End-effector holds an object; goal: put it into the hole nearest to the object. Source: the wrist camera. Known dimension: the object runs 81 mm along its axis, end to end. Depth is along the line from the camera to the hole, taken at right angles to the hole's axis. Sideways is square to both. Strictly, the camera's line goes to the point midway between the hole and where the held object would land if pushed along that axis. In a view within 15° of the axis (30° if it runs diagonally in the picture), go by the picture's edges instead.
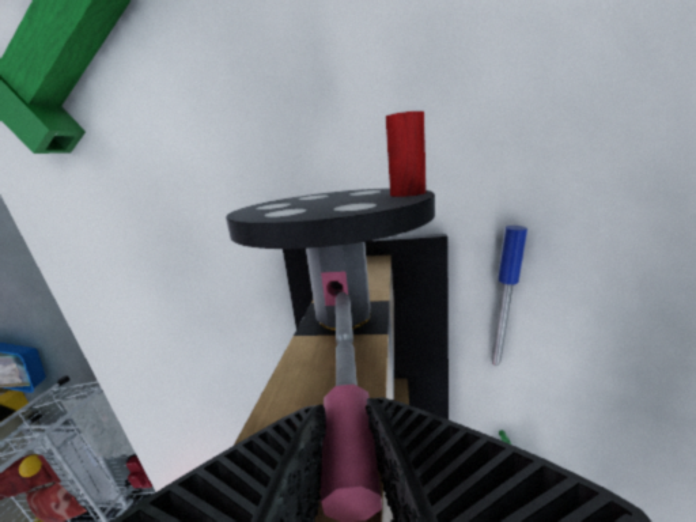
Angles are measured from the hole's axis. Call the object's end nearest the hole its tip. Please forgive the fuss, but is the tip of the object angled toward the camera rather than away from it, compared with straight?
Yes
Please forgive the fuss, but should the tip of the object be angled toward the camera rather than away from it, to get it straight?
No
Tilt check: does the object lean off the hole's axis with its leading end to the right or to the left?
Left
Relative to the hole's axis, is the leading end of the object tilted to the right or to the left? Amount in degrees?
11.6 deg left
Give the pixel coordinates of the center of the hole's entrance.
[335, 288]
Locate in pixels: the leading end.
[342, 294]
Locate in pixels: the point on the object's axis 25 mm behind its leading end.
[344, 331]
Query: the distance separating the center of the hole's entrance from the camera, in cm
14.2 cm
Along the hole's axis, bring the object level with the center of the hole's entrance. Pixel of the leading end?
[344, 290]
